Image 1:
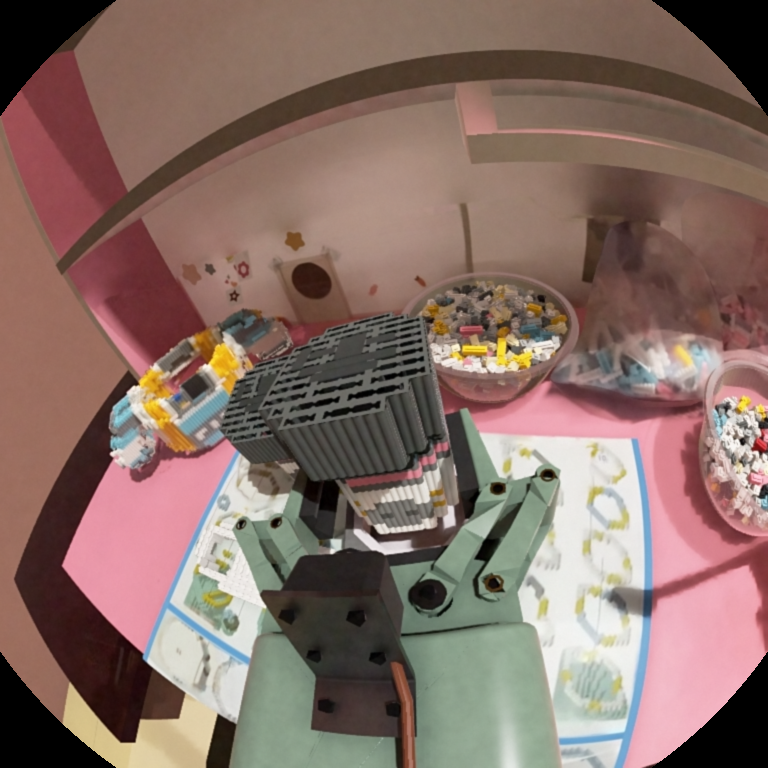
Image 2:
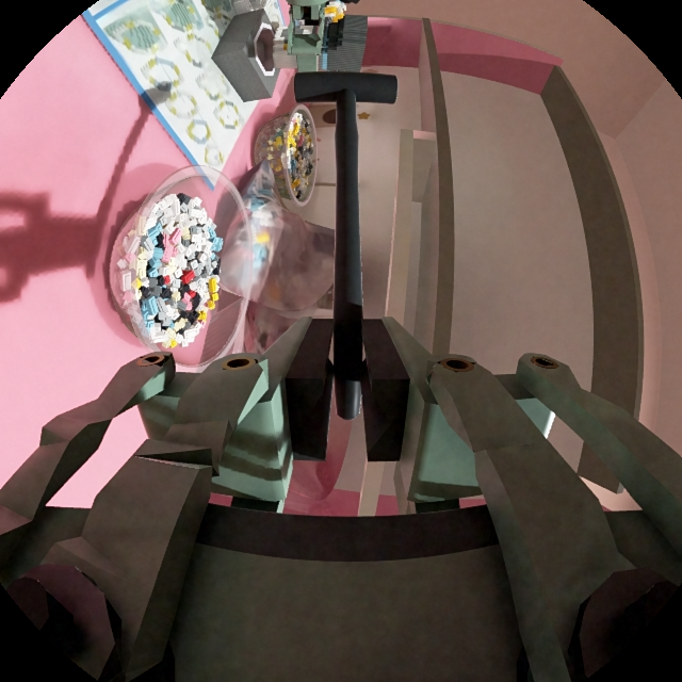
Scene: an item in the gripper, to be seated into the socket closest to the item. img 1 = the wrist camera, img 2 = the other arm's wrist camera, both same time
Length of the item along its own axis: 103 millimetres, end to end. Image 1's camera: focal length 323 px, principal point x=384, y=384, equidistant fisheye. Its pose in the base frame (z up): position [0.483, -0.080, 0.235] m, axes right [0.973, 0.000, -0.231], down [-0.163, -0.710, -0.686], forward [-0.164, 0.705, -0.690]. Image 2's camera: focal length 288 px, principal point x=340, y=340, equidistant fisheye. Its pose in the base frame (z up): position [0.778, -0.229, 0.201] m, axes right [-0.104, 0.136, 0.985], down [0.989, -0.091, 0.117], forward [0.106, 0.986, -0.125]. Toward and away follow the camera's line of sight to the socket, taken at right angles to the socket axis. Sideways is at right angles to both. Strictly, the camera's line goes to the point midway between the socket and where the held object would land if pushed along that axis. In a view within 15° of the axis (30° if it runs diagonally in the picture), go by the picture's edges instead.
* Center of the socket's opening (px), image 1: x=412, y=504
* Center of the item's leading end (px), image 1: x=408, y=495
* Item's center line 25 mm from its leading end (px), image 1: x=398, y=469
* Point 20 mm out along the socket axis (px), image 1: x=407, y=491
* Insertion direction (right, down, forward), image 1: [0.23, 0.69, 0.69]
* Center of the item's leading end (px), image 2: x=277, y=48
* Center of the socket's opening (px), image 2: x=267, y=49
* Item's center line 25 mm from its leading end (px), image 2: x=297, y=47
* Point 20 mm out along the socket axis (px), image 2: x=282, y=46
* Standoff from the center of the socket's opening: 12 mm
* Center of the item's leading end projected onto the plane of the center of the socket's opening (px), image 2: x=268, y=49
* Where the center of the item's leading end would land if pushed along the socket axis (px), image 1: x=411, y=503
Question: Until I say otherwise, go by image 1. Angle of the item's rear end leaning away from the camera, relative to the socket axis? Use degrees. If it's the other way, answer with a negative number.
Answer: 12.3
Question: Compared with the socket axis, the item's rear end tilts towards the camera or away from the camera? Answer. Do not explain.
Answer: Away
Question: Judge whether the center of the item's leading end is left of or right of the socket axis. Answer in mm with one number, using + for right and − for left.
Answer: 0
